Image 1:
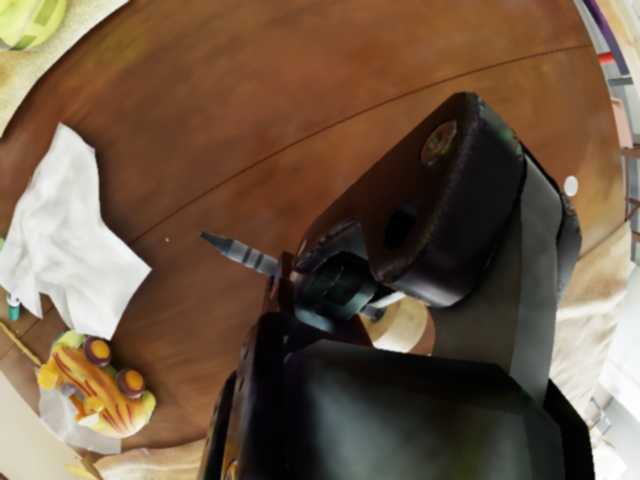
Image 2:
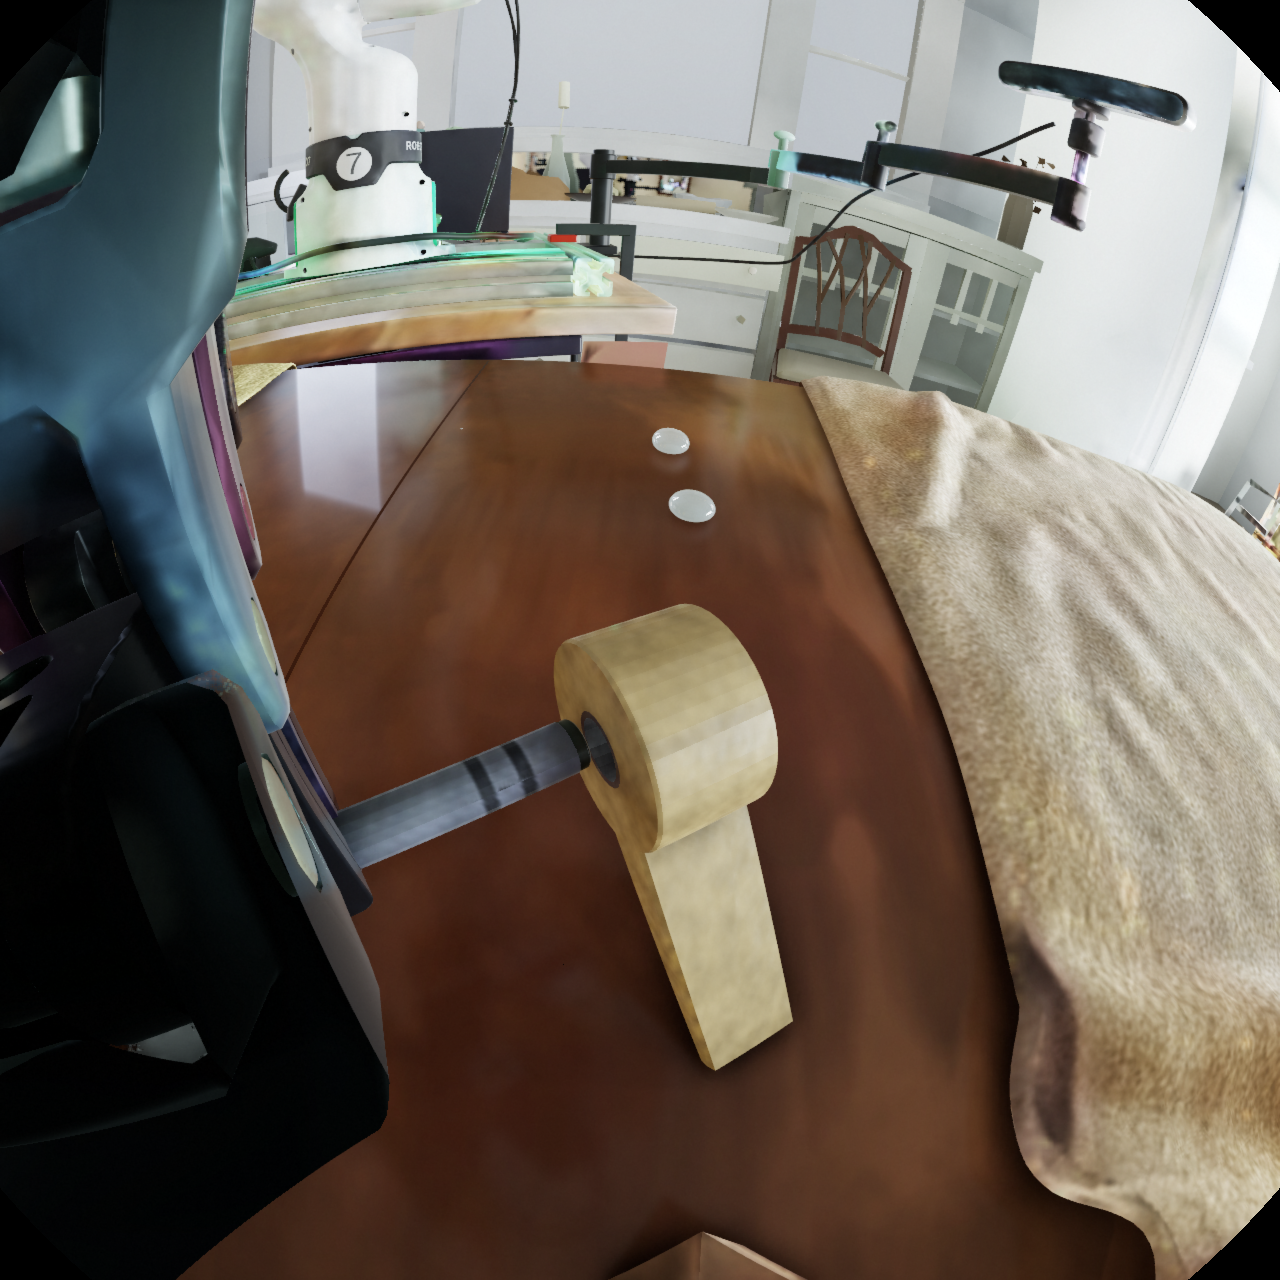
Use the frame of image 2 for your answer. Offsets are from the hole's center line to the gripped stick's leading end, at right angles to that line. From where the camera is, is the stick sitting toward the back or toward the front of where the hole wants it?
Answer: front
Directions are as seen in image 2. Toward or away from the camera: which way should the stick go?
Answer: Away from the camera
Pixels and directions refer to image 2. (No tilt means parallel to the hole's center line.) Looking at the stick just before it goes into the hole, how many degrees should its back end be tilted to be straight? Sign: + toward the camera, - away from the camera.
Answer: -5°
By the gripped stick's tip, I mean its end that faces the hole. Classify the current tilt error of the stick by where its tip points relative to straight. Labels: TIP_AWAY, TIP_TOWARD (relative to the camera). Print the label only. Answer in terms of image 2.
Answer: TIP_AWAY
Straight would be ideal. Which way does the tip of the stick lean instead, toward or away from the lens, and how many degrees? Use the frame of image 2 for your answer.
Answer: Away from the lens, 5°
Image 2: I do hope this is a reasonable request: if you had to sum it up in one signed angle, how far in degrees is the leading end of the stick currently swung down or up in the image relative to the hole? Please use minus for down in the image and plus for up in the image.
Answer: +3°
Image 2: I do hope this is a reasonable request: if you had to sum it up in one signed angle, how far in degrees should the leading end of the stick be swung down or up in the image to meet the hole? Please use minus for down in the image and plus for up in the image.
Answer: -3°
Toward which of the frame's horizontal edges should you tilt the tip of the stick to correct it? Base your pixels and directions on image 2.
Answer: Toward the bottom edge
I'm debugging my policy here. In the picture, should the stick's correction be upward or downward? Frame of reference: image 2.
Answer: Downward
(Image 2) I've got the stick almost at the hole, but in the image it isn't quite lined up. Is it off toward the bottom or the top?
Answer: top
